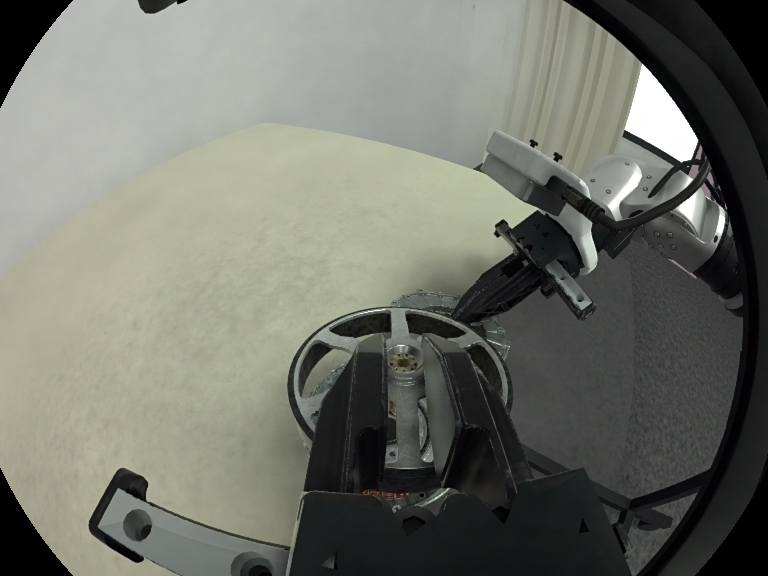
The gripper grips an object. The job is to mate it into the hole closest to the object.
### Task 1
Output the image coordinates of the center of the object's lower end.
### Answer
(397, 409)
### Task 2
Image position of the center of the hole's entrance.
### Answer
(387, 427)
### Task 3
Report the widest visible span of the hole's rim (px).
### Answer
28 px
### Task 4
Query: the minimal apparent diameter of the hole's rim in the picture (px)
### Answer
25 px
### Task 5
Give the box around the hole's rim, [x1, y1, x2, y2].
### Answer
[374, 415, 401, 440]
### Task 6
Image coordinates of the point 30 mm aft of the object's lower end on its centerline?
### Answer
(403, 362)
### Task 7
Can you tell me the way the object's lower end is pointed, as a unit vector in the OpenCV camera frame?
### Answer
[-0.03, 0.86, 0.51]
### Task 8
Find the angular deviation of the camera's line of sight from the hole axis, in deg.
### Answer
18°
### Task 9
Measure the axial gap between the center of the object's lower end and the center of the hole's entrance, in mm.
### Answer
35.0 mm
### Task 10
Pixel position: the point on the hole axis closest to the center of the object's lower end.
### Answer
(392, 404)
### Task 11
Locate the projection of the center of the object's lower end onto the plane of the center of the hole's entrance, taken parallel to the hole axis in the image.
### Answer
(392, 432)
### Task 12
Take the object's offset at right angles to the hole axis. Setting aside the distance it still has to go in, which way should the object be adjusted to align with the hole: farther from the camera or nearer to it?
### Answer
Farther
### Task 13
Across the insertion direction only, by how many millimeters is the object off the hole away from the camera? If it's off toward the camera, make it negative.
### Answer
-2.0 mm
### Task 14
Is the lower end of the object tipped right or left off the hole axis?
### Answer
right
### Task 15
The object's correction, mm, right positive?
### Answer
-2.8 mm
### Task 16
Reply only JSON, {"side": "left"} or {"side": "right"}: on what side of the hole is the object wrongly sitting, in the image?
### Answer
{"side": "right"}
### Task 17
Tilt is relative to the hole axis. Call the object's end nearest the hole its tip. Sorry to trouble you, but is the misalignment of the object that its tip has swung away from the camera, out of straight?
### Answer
No
